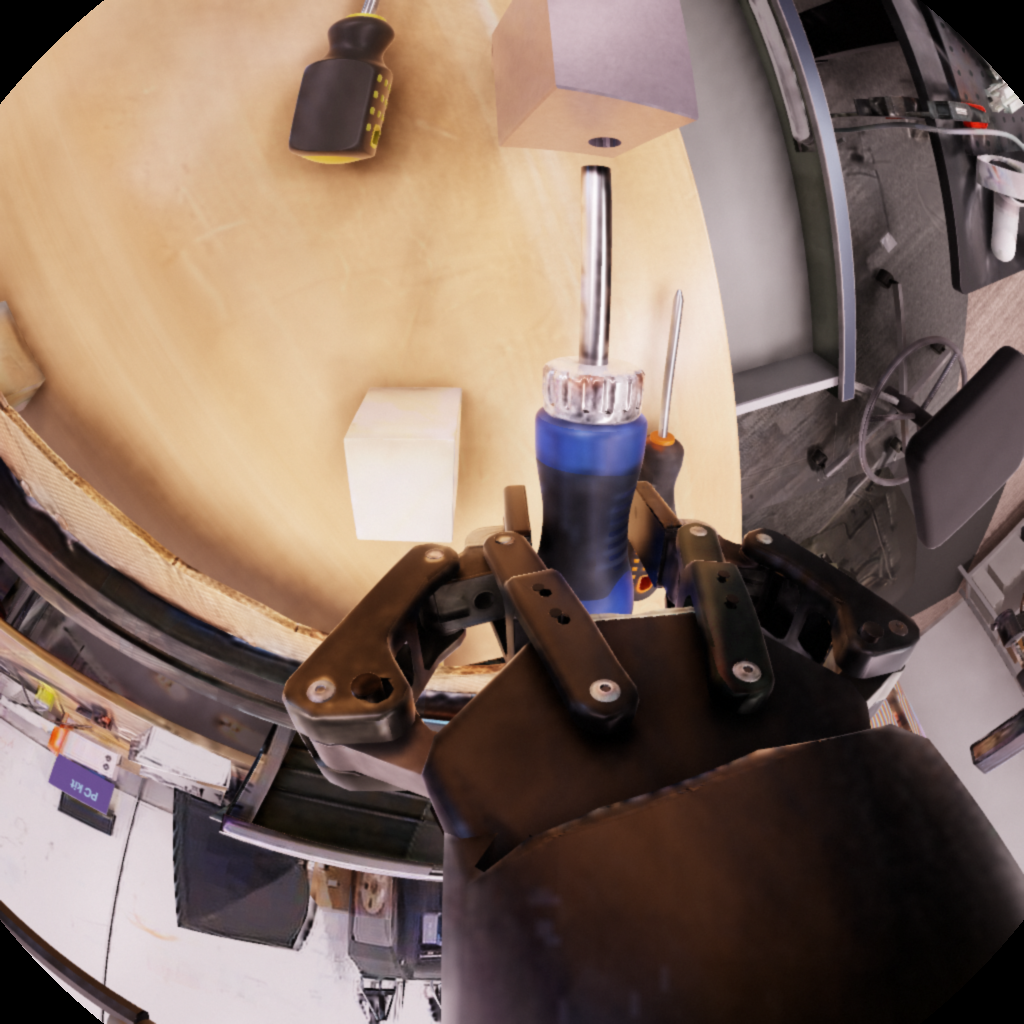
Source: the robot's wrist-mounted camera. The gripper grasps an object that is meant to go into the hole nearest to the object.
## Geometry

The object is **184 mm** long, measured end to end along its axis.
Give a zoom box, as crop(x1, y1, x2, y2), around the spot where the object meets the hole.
crop(500, 100, 700, 300)
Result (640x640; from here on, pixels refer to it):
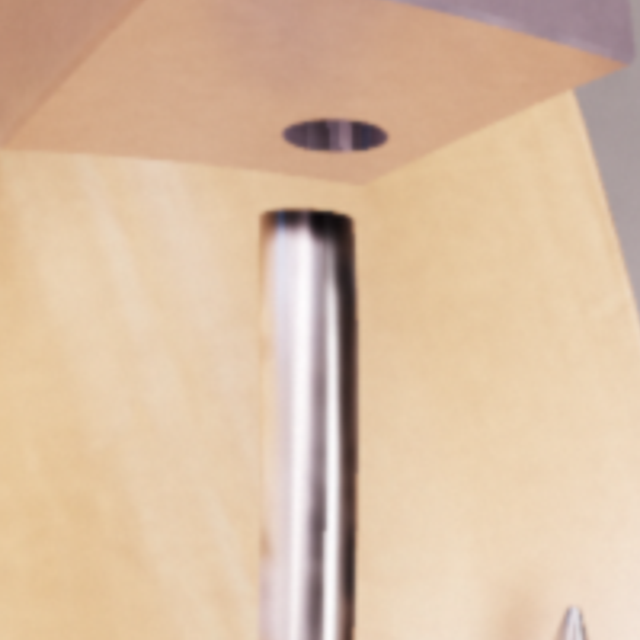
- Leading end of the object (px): [306, 218]
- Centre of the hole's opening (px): [335, 136]
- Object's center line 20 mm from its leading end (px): [307, 437]
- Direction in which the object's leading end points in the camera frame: [-0.02, -0.87, -0.50]
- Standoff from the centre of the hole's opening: 8.8 mm
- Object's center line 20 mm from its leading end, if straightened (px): [318, 435]
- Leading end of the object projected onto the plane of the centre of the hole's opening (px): [300, 128]

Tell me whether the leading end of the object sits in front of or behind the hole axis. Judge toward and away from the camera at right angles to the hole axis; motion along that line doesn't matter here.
In front

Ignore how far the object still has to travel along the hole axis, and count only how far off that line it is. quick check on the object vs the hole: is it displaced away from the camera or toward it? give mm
toward the camera, 2.3 mm

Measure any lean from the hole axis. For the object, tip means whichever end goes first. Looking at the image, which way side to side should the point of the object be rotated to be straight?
Left

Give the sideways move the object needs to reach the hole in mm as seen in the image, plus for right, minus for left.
+2.9 mm

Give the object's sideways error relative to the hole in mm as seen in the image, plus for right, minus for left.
-2.9 mm
